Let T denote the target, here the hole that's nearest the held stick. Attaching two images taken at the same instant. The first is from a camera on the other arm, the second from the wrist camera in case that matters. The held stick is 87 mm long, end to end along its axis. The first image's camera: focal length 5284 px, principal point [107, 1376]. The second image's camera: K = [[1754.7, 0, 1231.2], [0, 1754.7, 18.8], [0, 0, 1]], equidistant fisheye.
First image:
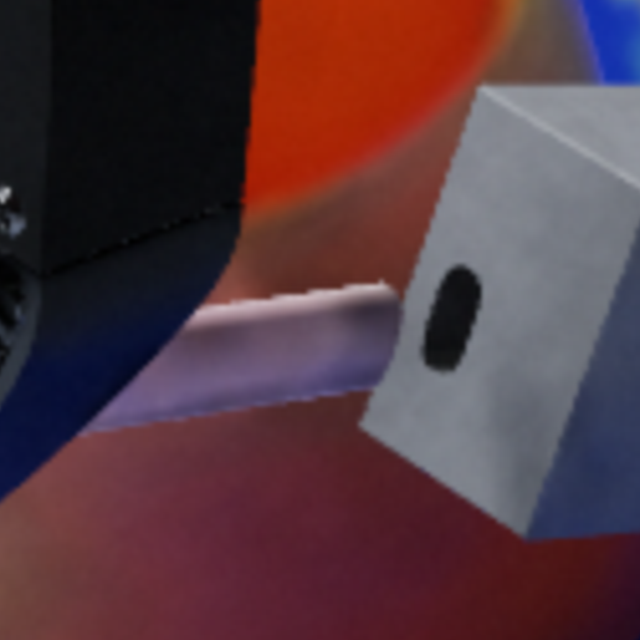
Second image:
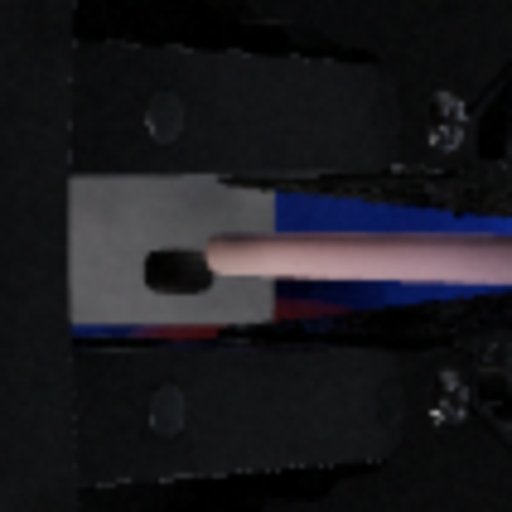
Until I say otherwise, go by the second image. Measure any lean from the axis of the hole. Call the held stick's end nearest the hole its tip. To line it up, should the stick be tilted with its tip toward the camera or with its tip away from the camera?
Tilt it 3° with its tip away from the camera.
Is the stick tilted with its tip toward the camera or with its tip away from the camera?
It's tilted 3° with its tip toward the camera.
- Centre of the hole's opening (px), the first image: [451, 320]
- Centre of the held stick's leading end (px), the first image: [385, 334]
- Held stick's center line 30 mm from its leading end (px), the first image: [199, 362]
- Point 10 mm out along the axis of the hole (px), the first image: [393, 322]
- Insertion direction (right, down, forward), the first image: [0.71, -0.17, 0.69]
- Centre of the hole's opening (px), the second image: [179, 271]
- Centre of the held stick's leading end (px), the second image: [232, 253]
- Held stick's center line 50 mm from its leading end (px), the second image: [480, 258]
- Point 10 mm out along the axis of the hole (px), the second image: [215, 275]
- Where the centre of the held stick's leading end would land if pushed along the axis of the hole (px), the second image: [178, 248]
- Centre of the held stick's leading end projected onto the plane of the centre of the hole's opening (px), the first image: [472, 330]
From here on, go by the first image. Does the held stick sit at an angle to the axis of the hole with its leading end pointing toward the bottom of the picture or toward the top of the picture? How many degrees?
Up, 4°
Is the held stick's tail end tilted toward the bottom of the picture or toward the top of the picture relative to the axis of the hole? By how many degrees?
Down, 4°
